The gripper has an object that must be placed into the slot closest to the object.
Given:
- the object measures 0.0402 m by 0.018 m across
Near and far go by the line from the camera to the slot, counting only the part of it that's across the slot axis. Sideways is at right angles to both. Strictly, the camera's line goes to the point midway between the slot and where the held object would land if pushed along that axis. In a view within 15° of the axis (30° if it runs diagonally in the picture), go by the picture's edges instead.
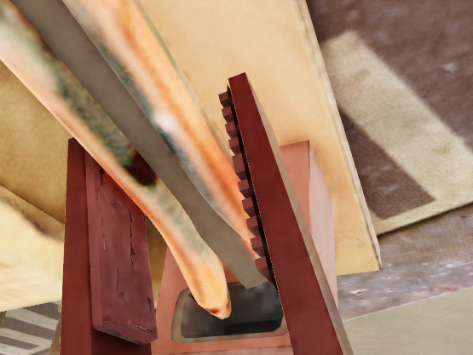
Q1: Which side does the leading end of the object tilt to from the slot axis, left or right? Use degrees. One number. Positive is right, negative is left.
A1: -1
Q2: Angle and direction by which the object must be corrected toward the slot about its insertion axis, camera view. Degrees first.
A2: 18° clockwise
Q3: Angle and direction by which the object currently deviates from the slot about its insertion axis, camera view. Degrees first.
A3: 18° counterclockwise
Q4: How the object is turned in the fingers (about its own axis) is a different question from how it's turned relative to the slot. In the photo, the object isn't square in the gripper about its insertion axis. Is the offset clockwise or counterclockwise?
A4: Counterclockwise
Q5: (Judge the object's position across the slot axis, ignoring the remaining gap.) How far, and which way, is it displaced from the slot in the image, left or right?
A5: 15.3 mm right
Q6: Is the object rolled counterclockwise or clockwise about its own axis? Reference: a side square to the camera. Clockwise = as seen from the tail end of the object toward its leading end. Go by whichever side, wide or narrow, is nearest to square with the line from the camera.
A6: Clockwise
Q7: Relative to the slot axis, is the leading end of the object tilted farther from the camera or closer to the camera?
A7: Farther
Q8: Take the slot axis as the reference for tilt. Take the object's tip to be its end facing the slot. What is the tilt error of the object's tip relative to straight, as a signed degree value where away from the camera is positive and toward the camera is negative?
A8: +2°
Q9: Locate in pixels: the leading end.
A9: (260, 278)
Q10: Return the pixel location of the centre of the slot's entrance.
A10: (231, 310)
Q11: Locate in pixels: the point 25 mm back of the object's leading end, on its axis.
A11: (236, 246)
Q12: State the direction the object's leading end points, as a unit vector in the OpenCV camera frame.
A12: [0.29, 0.54, 0.79]
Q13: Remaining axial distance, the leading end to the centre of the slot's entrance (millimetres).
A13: 11.2 mm
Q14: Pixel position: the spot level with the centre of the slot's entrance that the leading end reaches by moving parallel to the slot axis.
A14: (270, 291)
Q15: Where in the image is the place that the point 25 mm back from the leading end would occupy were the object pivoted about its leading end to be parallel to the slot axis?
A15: (233, 245)
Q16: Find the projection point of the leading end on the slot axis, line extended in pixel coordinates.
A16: (219, 298)
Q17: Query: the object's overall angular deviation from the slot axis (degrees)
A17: 2
